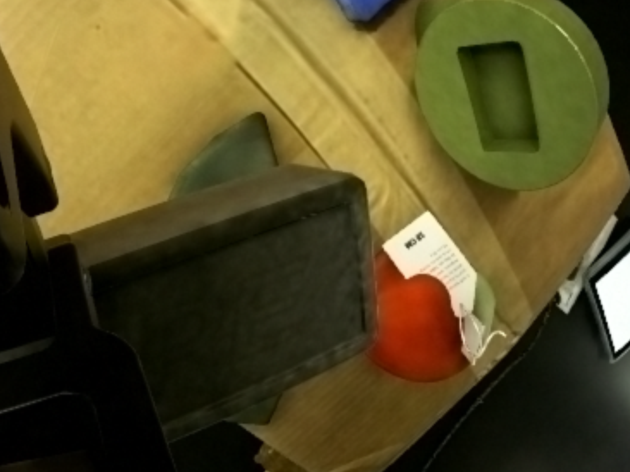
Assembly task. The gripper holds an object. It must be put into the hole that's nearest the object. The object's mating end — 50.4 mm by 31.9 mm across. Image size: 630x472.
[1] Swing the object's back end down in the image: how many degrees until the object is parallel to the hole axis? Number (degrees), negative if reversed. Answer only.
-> 2
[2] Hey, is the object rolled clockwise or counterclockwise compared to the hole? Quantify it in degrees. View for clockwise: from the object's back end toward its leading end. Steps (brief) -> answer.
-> Across its leading end, its midline runs from [331, 169] to [352, 323]
Matched to the hole, that would run from [329, 168] to [353, 324]
So it's rolled about 1° clockwise
So: 1° clockwise
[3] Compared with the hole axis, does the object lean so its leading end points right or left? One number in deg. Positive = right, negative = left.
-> 16
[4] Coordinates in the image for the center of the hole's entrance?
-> [500, 99]
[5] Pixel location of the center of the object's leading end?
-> [343, 250]
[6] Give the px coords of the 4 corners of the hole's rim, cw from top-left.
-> [455, 47], [520, 40], [543, 153], [481, 151]
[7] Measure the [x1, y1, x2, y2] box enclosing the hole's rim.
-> [455, 40, 543, 153]
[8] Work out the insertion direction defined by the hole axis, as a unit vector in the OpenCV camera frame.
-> [0.75, -0.55, 0.36]
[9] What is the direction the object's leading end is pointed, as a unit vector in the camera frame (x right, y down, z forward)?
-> [0.91, -0.34, 0.26]
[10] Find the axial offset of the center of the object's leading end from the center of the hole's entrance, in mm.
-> 124.2
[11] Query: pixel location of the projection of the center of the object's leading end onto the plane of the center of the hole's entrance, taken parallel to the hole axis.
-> [504, 97]
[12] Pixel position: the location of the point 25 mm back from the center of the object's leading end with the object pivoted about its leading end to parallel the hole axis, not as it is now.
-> [283, 303]
